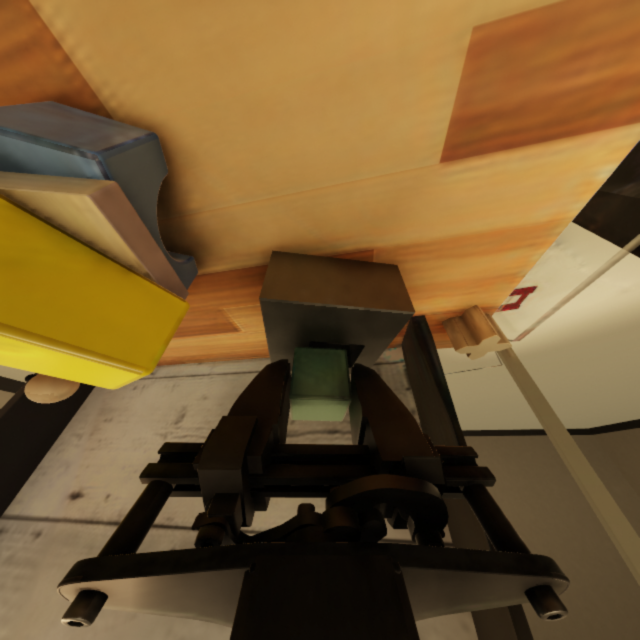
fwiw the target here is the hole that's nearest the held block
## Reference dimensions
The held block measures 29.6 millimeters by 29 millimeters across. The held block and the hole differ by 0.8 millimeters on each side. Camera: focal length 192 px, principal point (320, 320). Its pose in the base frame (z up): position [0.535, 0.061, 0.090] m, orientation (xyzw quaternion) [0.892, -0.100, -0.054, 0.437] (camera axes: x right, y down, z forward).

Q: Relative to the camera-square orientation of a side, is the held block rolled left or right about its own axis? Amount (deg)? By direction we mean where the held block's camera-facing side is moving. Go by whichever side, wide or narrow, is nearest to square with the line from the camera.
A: Right, 4°
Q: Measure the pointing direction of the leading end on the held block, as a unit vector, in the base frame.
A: [-0.04, -0.14, -0.99]
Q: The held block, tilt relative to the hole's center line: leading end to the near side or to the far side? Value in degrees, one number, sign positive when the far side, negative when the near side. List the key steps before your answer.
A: Leading end at (319, 361)
20 mm back along its center line: (318, 392)
If it were straight, that would be at (318, 394)
The difference has a component of 1.7 px to the near side
At about 0.57 px/mm, that's 1.7 / 0.57 = 3.0 mm
Its rear end leans asin(3.0 / 20) = 9° that way, so its leading end points to the far side
Final answer: 9
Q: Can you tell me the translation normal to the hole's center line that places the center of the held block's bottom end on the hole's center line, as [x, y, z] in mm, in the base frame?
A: [9.0, 1.1, 0.0]
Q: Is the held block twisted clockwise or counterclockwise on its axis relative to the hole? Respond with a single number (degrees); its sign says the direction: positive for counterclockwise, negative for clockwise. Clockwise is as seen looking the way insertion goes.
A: 3
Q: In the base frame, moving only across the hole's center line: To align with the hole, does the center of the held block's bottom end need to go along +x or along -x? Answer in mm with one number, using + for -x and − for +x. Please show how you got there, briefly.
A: Move right ≈ 8.6 mm, along [0.98, -0.20, 0.00]
Move to the far side ≈ -2.8 mm, along [-0.20, -0.98, 0.00]
x: 8.6 × 0.98 + -2.8 × -0.2 = 9.0 mm
Final answer: -9.0
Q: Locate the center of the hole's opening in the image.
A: (332, 356)
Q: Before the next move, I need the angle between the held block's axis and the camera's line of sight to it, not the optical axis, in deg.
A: 56°
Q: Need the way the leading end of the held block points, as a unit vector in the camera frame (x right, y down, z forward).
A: [0.00, -0.69, 0.72]
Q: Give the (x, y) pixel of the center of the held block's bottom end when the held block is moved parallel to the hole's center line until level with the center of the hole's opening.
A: (319, 358)
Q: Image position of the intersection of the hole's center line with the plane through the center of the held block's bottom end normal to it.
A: (333, 359)
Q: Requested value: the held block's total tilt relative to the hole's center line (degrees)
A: 9°
